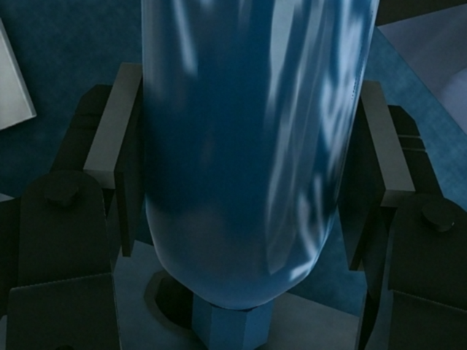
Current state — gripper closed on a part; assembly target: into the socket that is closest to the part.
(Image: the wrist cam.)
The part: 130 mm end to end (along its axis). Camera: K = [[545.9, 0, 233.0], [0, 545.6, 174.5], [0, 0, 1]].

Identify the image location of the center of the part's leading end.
[231, 323]
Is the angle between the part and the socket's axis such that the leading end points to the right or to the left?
right
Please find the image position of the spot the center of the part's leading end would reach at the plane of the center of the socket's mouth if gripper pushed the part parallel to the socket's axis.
[228, 330]
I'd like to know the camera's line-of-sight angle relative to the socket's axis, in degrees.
49 deg
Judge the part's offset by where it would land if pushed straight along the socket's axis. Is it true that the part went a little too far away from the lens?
No
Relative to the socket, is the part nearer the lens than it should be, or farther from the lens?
Nearer
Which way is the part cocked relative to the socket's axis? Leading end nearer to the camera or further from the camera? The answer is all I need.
further
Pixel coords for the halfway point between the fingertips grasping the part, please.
[246, 119]
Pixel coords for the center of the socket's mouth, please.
[194, 300]
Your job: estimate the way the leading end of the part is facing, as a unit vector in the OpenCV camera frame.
[-0.07, 0.83, 0.55]
